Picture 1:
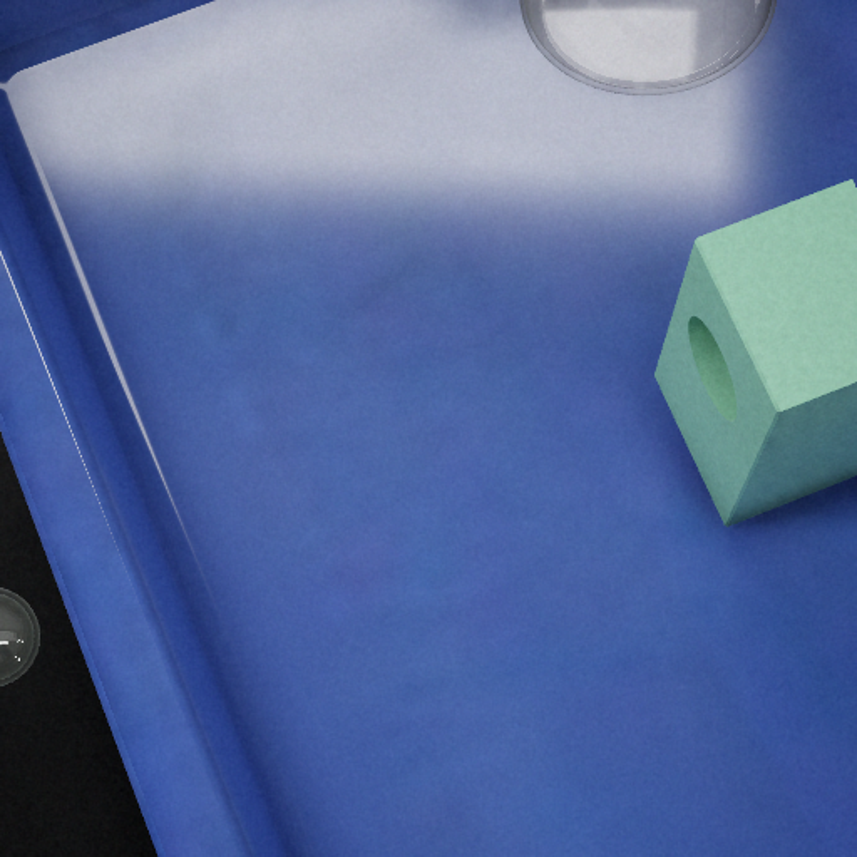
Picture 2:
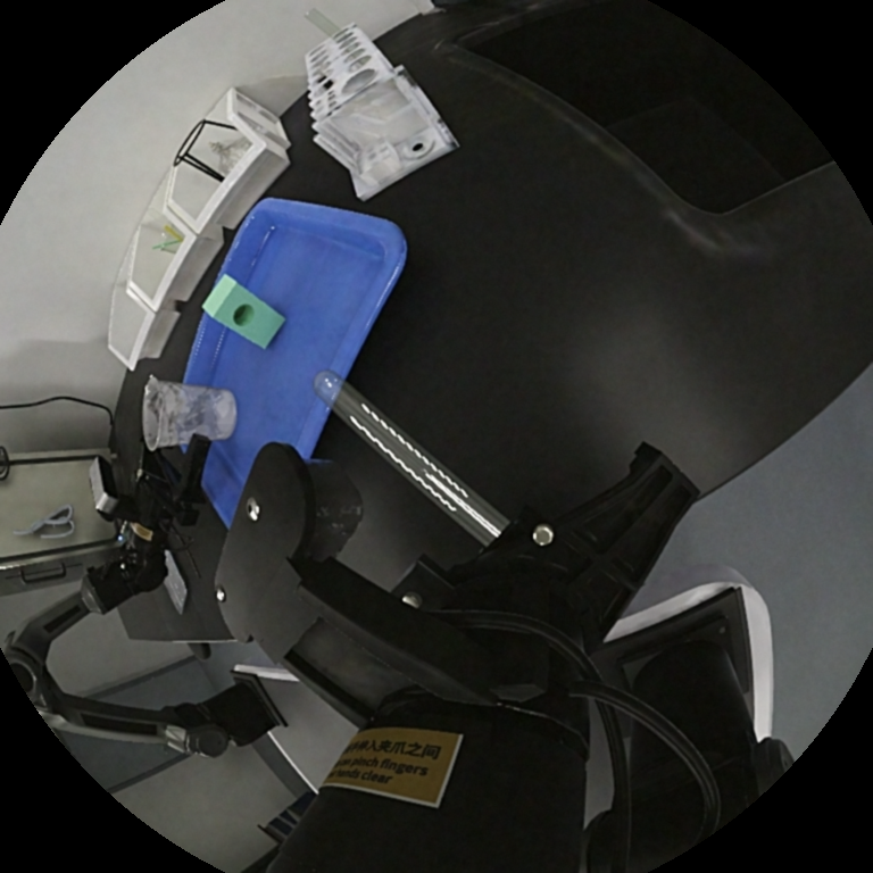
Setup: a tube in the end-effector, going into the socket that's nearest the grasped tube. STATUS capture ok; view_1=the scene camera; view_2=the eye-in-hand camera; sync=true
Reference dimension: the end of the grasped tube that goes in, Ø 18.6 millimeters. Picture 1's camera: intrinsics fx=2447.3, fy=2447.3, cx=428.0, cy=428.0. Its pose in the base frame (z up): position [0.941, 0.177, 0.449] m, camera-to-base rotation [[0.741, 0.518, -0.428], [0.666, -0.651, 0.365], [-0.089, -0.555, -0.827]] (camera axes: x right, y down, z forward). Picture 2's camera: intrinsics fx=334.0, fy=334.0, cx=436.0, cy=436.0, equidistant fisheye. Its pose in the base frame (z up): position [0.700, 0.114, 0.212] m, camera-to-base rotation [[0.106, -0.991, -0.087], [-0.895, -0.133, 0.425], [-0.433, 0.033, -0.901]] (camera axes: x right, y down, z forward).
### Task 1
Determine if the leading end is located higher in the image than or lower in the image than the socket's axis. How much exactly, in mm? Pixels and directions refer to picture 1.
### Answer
1.9 mm higher

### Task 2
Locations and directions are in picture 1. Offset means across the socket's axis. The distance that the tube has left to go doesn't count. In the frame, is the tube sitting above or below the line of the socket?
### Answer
Above

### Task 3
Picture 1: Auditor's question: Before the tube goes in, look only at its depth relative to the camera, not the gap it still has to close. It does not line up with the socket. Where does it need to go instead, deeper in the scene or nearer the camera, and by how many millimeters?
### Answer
Deeper in the scene, 12.2 mm

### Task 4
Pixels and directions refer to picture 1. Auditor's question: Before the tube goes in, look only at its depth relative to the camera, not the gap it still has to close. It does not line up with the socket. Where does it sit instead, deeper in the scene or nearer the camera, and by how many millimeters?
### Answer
Nearer the camera, 12.2 mm

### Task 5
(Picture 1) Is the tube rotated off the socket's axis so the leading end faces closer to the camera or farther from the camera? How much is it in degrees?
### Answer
11° closer

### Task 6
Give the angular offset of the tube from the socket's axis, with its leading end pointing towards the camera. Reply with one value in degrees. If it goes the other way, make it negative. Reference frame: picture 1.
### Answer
11
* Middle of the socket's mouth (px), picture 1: (712, 368)
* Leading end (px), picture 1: (36, 619)
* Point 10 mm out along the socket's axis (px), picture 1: (666, 386)
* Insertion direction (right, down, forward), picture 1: [0.92, -0.36, 0.14]
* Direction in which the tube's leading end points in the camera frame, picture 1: [0.94, -0.35, -0.04]
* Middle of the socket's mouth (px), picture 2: (243, 315)
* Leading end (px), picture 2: (318, 376)
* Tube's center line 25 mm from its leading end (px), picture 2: (343, 399)
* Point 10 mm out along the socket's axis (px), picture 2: (247, 318)
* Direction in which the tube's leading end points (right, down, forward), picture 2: [-0.75, -0.63, 0.18]
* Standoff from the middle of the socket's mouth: 139.4 mm
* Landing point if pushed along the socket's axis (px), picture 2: (235, 307)
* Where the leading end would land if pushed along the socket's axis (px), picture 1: (723, 353)
